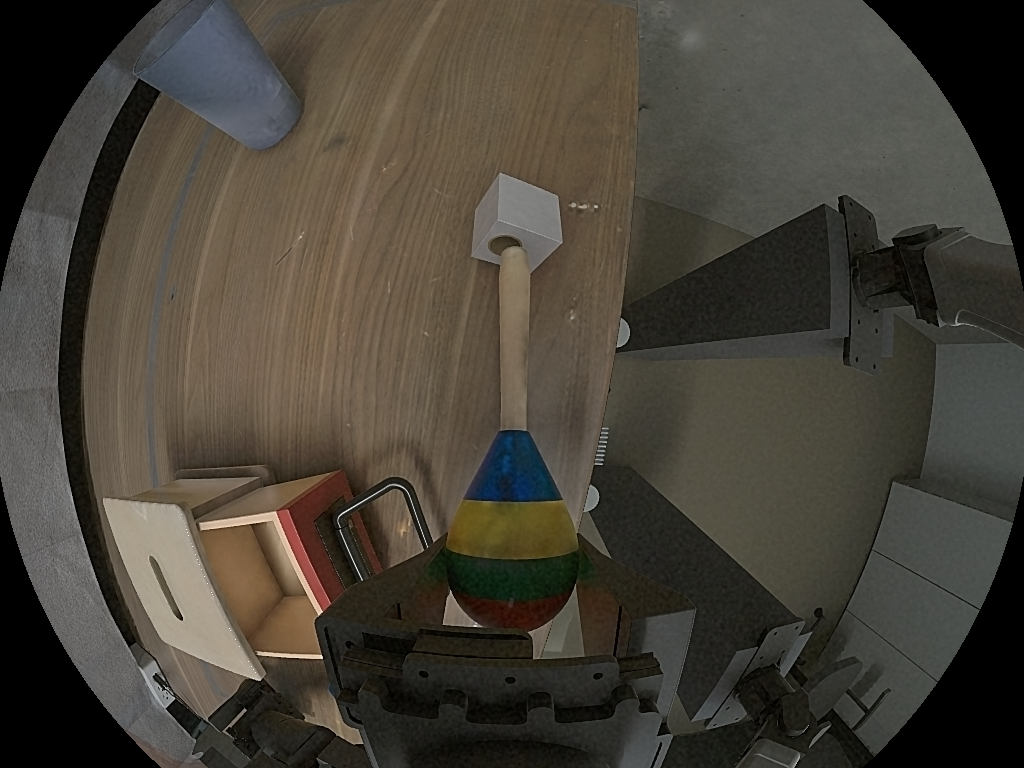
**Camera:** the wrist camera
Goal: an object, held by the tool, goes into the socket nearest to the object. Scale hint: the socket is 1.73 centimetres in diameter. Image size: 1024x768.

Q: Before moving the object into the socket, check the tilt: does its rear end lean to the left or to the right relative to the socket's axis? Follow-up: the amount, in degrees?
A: 0 degrees
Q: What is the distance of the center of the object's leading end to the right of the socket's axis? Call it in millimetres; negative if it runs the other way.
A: +5.7
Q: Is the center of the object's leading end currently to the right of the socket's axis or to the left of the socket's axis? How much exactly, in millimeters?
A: 5.7 mm right
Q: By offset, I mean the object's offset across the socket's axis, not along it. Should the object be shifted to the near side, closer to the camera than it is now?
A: No
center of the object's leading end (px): (515, 251)
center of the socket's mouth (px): (505, 245)
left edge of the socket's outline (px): (489, 245)
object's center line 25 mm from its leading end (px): (514, 289)
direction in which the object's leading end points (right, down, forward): [0.01, -0.96, 0.28]
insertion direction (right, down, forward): [0.00, -0.96, 0.29]
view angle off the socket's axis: 51 degrees
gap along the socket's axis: 7.2 mm
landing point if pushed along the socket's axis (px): (515, 242)
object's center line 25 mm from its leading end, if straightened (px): (515, 289)
